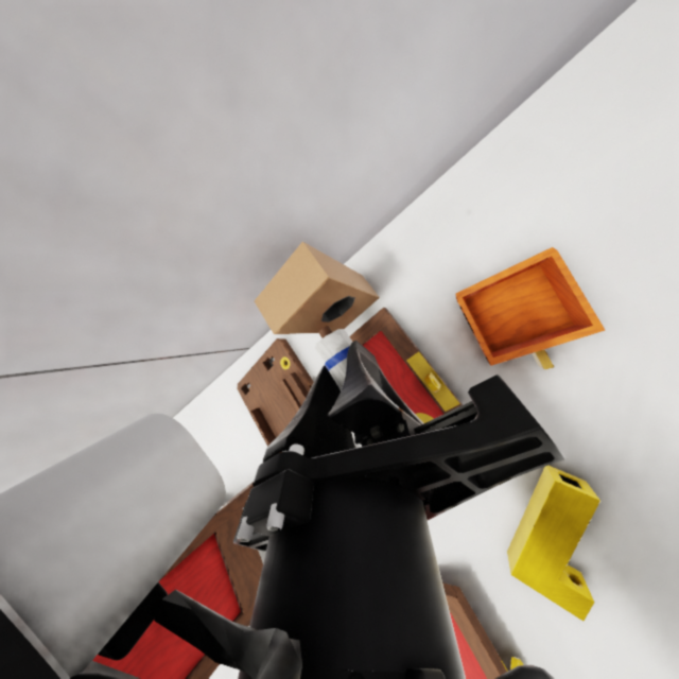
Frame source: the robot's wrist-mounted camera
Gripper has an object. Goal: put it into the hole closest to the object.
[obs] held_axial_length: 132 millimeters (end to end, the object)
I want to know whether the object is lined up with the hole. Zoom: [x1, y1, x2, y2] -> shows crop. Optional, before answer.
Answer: [250, 240, 380, 370]
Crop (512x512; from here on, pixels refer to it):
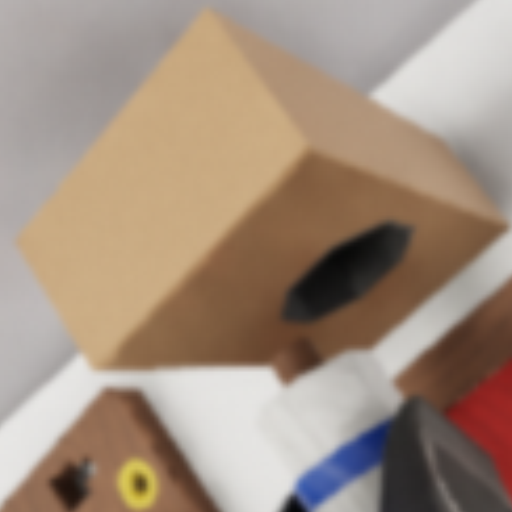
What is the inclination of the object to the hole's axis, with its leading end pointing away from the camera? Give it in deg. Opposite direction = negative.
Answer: -4
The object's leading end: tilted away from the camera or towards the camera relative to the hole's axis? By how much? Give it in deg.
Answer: 4° towards
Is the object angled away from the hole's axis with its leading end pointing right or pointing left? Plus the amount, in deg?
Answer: 2° right
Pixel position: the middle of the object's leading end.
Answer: [289, 351]
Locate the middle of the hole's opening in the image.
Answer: [347, 274]
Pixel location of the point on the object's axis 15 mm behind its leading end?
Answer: [332, 418]
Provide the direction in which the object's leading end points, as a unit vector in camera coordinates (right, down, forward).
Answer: [-0.53, -0.83, 0.18]
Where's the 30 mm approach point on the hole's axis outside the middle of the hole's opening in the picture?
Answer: [438, 401]
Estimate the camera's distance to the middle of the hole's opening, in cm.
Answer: 16.6 cm
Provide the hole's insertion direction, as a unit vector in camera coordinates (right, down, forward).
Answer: [-0.55, -0.80, 0.25]
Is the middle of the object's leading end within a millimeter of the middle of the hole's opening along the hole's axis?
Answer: No
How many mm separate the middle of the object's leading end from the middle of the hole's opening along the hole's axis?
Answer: 6.3 mm
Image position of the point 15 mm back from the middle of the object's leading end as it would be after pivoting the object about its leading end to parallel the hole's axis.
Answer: [333, 416]
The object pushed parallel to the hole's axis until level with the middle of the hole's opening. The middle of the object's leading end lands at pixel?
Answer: [271, 325]
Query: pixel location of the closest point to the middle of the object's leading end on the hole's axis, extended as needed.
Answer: [366, 300]
